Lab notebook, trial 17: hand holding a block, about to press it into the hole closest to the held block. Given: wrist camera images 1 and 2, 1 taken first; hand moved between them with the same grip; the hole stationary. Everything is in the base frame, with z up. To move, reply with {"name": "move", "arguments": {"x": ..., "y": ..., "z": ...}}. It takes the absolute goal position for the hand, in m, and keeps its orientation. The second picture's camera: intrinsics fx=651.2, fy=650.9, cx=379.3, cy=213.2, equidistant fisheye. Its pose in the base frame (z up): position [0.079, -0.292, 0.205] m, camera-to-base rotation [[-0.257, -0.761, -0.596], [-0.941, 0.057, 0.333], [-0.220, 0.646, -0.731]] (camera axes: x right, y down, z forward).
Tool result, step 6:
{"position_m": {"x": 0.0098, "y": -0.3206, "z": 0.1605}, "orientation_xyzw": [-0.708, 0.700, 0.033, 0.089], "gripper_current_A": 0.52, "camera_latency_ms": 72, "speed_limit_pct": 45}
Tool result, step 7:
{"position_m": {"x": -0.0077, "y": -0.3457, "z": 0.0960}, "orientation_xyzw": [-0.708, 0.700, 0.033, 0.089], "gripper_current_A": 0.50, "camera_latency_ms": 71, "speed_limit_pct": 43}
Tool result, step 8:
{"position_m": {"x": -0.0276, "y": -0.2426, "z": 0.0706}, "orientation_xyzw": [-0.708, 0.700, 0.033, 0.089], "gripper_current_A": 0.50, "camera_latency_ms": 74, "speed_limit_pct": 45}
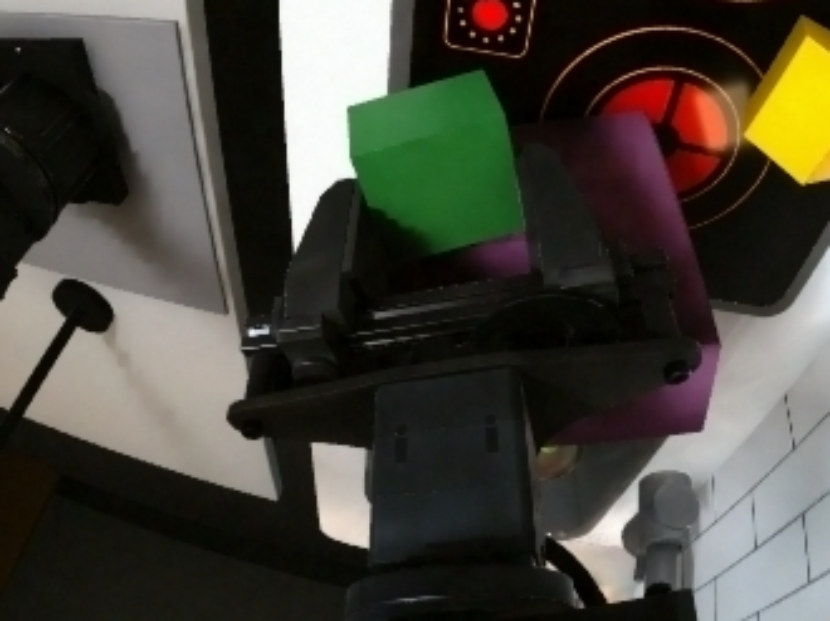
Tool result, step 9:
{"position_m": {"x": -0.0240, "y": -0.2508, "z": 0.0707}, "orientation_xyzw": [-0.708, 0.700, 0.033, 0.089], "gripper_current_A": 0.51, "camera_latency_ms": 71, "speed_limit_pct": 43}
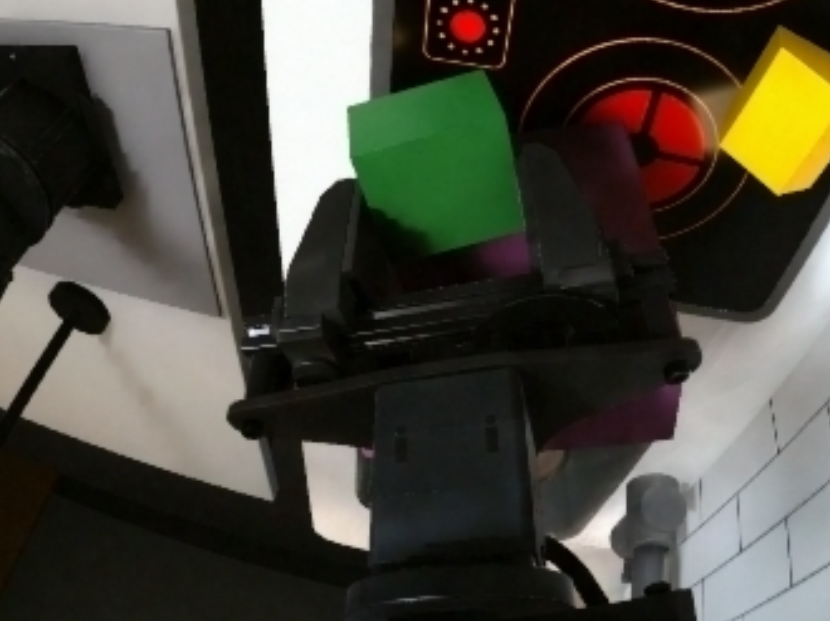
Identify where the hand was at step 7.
{"x": -0.0077, "y": -0.3457, "z": 0.0960}
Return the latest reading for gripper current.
0.51 A
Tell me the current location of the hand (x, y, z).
{"x": -0.0240, "y": -0.2508, "z": 0.0707}
